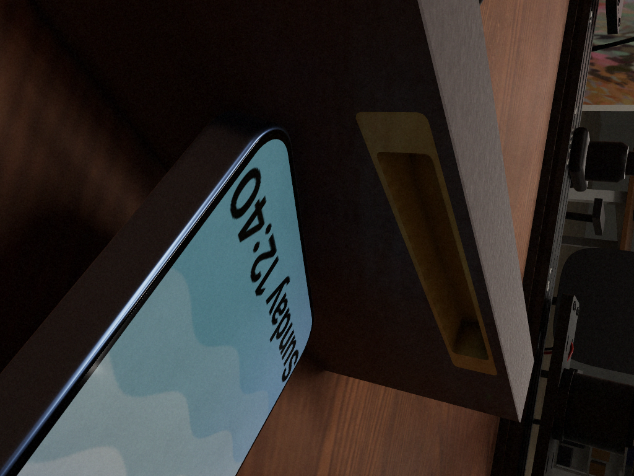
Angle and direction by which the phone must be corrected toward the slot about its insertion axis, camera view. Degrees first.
17° counterclockwise

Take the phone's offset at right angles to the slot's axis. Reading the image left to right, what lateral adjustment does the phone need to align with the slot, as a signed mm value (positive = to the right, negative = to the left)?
+32.5 mm

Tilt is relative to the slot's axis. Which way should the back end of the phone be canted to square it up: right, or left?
It should be canted right.

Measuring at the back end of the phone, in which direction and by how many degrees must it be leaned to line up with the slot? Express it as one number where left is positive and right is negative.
-5°

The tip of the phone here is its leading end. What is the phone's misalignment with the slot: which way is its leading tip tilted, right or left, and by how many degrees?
Right, 5 degrees

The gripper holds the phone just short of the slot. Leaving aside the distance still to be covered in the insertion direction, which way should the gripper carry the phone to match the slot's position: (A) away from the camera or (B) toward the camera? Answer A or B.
A
